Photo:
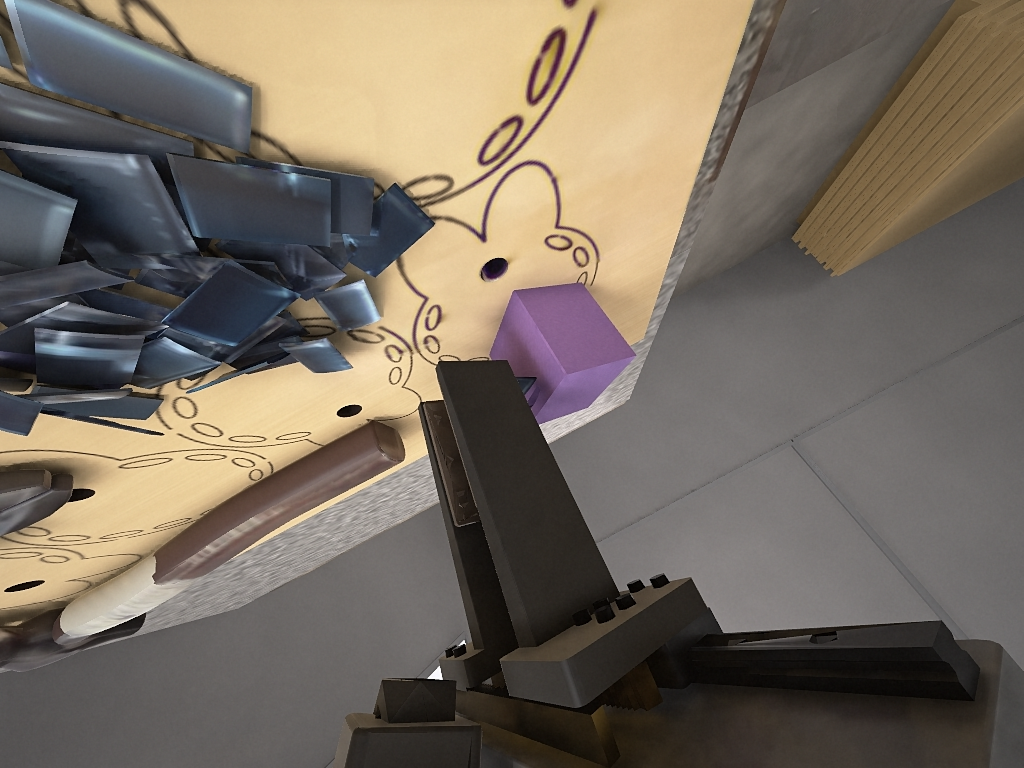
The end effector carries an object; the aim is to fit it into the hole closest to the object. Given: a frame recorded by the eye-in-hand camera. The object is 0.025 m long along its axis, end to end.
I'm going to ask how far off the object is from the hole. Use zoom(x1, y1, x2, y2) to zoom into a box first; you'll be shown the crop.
zoom(470, 340, 570, 440)
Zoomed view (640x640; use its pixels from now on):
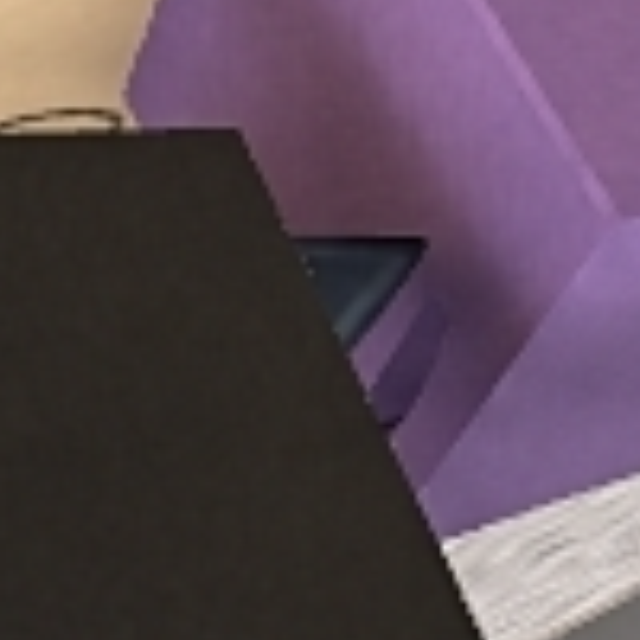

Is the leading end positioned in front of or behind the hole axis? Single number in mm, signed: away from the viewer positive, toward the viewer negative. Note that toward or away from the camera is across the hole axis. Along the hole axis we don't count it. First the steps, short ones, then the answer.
Leading end at [372, 315], hole at [397, 388]
Gap along the axis ≈ 1.2 mm
Pushed straight in, it lands at [388, 310]
Its miss has a component of 13.1 px toward the viewer
Scale that way ≈ 7.94 px/mm
Offset = 13.1 / 7.94 = 1.6 mm
So: -1.6

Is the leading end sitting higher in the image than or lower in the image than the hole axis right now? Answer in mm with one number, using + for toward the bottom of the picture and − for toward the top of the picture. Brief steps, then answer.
Leading end at [372, 315], hole at [397, 388]
Gap along the axis ≈ 1.2 mm
Pushed straight in, it lands at [388, 310]
Its miss has a component of 77.3 px toward the top of the picture
Scale that way ≈ 15.7 px/mm
Offset = 77.3 / 15.7 = 4.9 mm
So: -4.9

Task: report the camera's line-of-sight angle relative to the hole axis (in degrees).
60°

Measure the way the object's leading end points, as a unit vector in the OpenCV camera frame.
[0.87, 0.00, 0.49]
